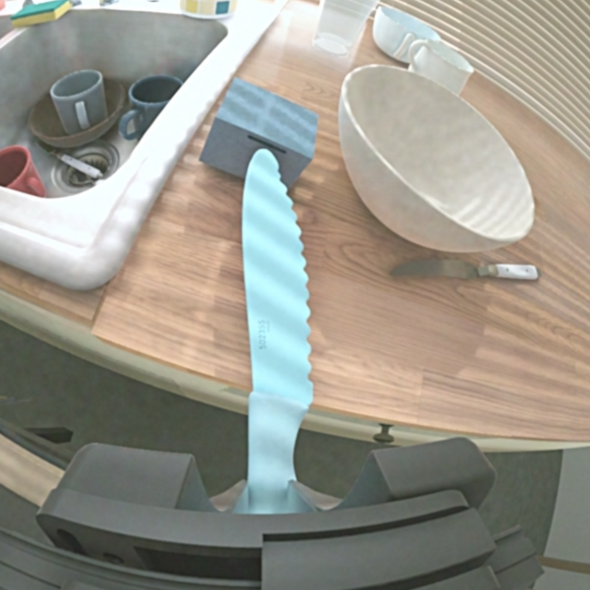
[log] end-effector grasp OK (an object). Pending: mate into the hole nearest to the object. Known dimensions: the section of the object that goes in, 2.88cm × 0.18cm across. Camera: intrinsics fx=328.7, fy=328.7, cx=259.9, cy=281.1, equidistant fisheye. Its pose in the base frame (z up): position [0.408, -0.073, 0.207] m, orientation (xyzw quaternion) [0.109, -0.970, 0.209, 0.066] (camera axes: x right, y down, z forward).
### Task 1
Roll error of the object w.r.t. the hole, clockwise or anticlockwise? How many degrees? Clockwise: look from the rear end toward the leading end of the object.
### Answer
0°

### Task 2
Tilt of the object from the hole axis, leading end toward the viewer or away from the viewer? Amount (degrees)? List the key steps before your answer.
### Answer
If it were straight, the object would be seen about 43° from end-on
It's seen about 46° from end-on
Its rear end leans 46 - 43 = 3° away from the viewer, so its leading end points toward the viewer
So: toward, 3°

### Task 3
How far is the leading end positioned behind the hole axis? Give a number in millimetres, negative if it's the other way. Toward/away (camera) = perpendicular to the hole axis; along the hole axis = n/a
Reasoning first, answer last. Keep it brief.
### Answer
Leading end at (265, 149), hole at (267, 144)
Gap along the axis ≈ 5.8 mm
Pushed straight in, it lands at (266, 144)
Its miss has a component of 0.2 px away from the viewer
Scale that way ≈ 1.04 px/mm
Offset = 0.2 / 1.04 = 0.2 mm
So: 0.2

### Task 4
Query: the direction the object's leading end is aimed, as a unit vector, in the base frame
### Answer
[0.21, -0.98, 0.04]

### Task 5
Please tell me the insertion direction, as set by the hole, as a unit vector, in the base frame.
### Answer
[0.00, -1.00, 0.00]

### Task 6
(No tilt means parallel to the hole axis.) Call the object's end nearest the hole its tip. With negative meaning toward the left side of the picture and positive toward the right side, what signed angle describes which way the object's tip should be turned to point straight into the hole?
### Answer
+12°

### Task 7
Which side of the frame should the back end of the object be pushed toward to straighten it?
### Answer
Left

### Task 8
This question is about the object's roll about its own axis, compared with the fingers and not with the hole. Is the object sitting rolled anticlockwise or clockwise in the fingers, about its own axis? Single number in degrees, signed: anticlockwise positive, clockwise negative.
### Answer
-22
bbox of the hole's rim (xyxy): [247, 135, 286, 153]
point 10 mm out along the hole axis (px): (264, 153)
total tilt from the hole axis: 12°
